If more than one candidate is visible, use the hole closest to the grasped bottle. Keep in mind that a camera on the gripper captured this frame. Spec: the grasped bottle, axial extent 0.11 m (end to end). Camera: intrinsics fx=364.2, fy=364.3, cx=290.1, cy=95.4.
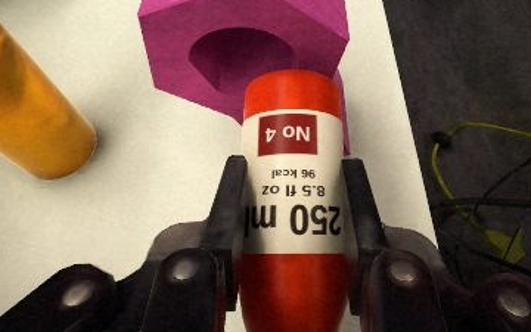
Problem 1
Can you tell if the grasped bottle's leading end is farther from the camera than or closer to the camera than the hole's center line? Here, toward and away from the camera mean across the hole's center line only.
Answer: farther
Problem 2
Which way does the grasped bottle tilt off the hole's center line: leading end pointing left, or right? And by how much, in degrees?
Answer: left, 1 degree
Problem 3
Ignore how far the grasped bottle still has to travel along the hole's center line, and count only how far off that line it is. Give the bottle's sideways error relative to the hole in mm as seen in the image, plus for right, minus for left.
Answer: +16.9 mm
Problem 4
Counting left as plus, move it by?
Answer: 16.9 mm
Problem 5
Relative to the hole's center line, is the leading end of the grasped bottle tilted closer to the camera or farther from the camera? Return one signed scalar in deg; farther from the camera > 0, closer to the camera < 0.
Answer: -11
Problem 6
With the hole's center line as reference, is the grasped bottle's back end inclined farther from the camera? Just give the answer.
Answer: yes
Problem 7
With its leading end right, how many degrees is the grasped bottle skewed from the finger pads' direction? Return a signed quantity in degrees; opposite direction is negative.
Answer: -2
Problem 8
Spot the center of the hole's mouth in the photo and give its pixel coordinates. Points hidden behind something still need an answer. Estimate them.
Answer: [243, 66]
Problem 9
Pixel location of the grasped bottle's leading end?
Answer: [292, 86]
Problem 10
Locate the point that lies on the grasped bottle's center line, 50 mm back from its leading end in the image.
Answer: [293, 240]
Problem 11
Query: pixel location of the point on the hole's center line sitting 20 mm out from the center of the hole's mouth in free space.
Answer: [239, 116]
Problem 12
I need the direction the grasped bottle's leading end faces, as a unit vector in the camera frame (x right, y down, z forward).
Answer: [-0.01, -0.92, 0.40]
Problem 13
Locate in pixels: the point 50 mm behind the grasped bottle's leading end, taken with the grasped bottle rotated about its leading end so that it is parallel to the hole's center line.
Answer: [293, 236]
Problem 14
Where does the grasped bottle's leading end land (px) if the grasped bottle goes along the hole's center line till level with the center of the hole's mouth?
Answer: [292, 77]
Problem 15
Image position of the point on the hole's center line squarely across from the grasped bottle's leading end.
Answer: [243, 76]
